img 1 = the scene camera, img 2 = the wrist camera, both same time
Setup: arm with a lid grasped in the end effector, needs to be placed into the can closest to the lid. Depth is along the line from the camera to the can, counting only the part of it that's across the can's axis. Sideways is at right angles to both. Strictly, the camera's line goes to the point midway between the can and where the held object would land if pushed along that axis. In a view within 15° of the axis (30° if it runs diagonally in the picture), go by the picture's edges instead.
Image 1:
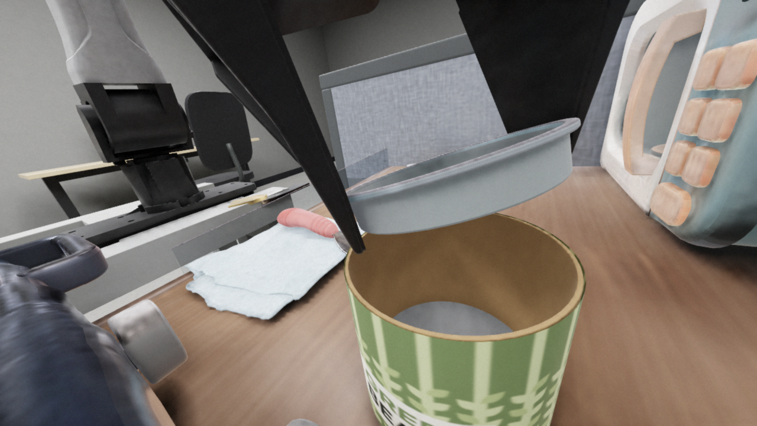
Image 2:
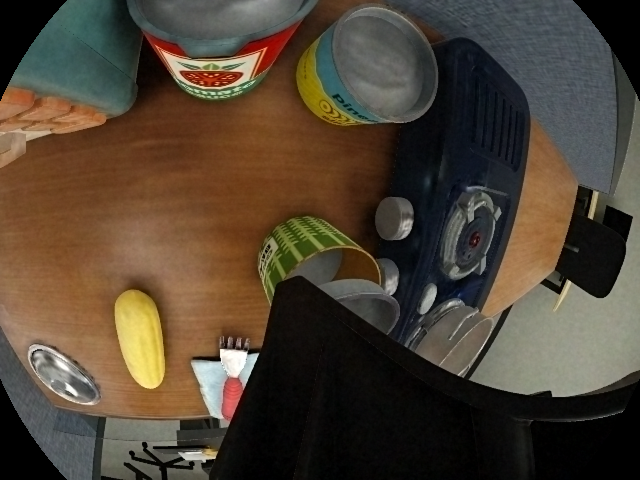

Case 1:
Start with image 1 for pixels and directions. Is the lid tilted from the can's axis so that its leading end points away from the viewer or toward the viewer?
Toward
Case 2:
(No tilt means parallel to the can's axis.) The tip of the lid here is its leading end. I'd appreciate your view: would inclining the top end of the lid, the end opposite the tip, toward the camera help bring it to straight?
Yes
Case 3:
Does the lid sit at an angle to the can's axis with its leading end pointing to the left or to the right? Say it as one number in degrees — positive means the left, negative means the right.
-14
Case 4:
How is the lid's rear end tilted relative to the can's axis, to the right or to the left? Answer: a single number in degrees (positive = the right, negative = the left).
-14
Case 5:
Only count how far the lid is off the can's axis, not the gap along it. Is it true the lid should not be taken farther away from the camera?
Yes
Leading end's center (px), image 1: (450, 194)
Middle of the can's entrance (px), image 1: (448, 248)
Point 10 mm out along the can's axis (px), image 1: (447, 218)
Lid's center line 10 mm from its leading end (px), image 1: (441, 163)
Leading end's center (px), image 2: (329, 321)
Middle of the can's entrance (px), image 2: (332, 300)
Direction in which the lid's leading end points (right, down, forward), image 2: [-0.29, -0.60, 0.75]
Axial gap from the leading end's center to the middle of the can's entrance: 14 mm
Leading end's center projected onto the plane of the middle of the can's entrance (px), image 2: (318, 304)
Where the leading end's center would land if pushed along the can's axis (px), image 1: (451, 236)
